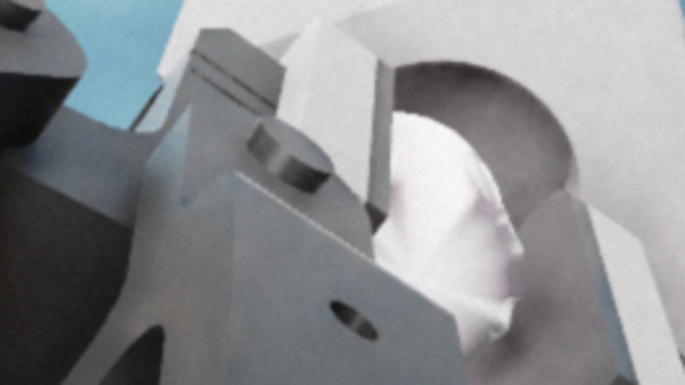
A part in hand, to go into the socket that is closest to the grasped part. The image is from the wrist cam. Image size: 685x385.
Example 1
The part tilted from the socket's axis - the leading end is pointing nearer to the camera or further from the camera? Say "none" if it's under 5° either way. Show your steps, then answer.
Leading end at (389, 221)
10 mm back along its center line: (403, 251)
If it were straight, that would be at (388, 268)
The difference has a component of 16.7 px nearer to the camera
At about 12.78 px/mm, that's 16.7 / 12.78 = 1.3 mm
Its back end leans asin(1.3 / 10) = 7° that way, so its leading end points further from the camera
Answer: further
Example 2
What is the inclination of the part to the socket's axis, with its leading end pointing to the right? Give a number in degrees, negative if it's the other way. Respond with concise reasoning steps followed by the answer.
Leading end at (389, 221)
10 mm back along its center line: (403, 251)
If it were straight, that would be at (388, 268)
The difference has a component of 15.0 px to the right
At about 13.74 px/mm, that's 15.0 / 13.74 = 1.1 mm
Its back end leans asin(1.1 / 10) = 6° that way, so its leading end points to the left
Answer: -6
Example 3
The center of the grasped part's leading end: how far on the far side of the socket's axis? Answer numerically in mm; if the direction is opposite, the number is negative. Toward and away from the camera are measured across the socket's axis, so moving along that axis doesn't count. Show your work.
Leading end at (389, 221), socket at (440, 194)
Gap along the axis ≈ 5.2 mm
Pushed straight in, it lands at (390, 198)
Its miss has a component of 3.6 px further from the camera
Scale that way ≈ 11.86 px/mm
Offset = 3.6 / 11.86 = 0.3 mm
Answer: 0.3
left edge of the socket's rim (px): (301, 194)
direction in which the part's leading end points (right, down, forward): [-0.07, -0.21, 0.97]
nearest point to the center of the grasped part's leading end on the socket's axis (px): (441, 217)
